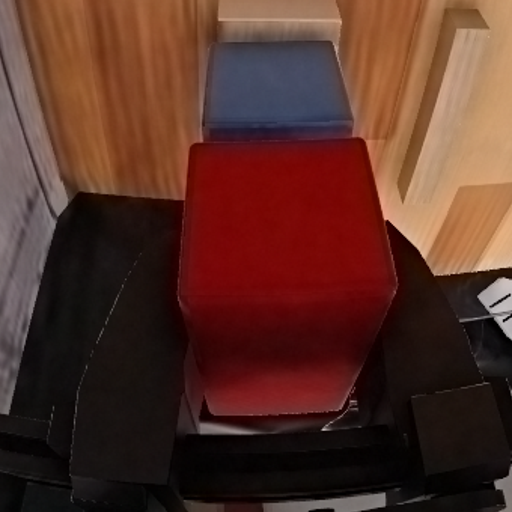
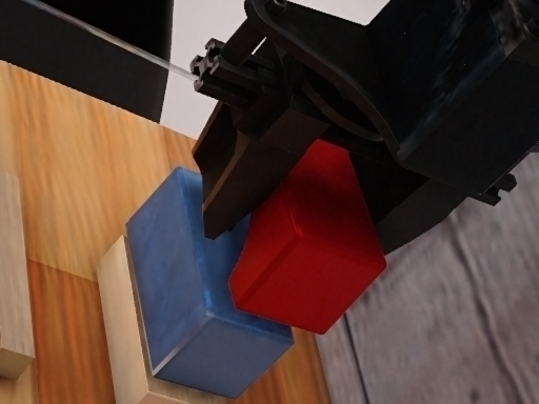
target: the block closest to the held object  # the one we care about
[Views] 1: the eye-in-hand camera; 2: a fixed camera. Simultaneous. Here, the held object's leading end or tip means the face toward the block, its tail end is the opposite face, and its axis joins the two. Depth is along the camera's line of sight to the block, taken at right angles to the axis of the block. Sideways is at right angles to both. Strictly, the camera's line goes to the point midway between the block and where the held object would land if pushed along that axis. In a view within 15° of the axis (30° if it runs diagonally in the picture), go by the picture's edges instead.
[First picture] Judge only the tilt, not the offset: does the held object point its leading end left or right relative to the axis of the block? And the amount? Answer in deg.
0.3° left
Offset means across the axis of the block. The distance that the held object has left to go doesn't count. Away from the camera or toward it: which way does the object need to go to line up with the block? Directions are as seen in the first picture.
away
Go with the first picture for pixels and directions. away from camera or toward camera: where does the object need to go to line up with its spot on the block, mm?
away from camera, 3.8 mm
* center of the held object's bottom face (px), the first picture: [274, 238]
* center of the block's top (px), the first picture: [273, 218]
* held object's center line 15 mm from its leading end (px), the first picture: [277, 301]
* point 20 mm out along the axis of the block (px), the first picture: [277, 295]
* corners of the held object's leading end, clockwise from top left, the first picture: [188, 137], [366, 133], [330, 301], [211, 305]
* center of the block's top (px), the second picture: [236, 251]
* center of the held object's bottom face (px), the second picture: [256, 242]
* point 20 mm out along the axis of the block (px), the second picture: [277, 204]
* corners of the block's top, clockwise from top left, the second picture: [176, 161], [259, 192], [300, 345], [210, 317]
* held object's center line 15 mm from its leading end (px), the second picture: [287, 206]
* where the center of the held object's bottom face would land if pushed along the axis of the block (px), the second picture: [239, 261]
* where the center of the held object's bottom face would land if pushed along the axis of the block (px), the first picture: [272, 207]
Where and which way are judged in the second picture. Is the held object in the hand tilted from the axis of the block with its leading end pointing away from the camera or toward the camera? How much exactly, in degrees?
0.3° toward
